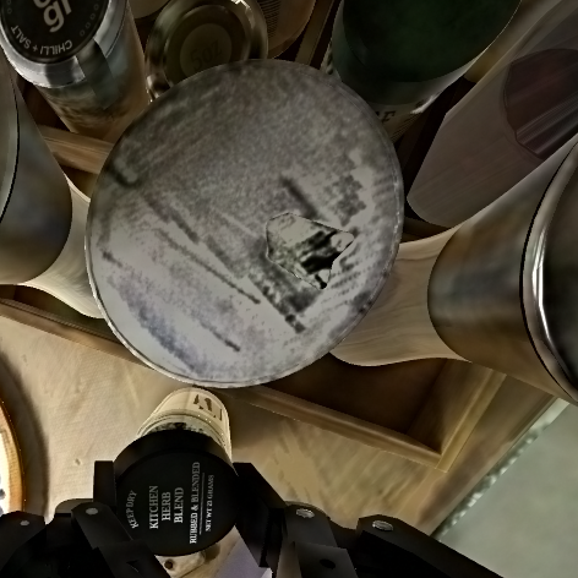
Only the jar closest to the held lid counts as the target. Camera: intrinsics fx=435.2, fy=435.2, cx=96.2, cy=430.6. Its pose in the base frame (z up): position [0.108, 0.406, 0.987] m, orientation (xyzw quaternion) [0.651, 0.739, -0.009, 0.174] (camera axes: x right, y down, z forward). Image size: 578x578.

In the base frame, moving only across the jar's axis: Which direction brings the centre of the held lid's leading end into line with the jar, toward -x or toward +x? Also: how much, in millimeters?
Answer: +x, 0.2 mm
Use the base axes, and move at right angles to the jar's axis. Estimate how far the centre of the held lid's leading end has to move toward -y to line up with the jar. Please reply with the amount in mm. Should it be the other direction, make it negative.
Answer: -0.2
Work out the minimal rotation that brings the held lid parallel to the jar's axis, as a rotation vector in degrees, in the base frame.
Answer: [17, -13, 0]
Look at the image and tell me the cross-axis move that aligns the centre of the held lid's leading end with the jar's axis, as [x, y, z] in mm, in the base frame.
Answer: [0.2, 0.2, 0.0]
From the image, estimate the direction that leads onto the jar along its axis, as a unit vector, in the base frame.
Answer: [0.00, 0.00, -1.00]
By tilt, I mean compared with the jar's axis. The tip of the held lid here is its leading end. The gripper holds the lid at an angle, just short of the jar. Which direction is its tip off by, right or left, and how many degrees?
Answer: Left, 18 degrees
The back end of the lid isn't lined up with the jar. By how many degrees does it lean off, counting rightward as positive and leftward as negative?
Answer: +18°
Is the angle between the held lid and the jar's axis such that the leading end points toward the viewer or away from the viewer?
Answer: toward
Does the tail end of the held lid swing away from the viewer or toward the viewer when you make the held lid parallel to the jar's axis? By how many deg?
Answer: toward, 11°
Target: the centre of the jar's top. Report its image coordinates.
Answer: [177, 466]
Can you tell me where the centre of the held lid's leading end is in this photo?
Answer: [170, 484]
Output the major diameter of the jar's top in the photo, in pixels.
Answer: 101 px
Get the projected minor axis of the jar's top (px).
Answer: 94 px
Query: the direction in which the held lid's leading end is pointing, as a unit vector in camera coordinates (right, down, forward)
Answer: [0.00, -0.46, 0.89]
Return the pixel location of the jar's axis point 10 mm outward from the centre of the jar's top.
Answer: [174, 472]
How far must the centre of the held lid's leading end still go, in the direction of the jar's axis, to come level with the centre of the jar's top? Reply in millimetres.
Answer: 25.8 mm
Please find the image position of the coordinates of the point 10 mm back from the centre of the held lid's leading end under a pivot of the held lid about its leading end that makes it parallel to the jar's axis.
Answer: [167, 493]
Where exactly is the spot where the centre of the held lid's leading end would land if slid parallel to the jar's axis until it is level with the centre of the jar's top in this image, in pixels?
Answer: [176, 465]
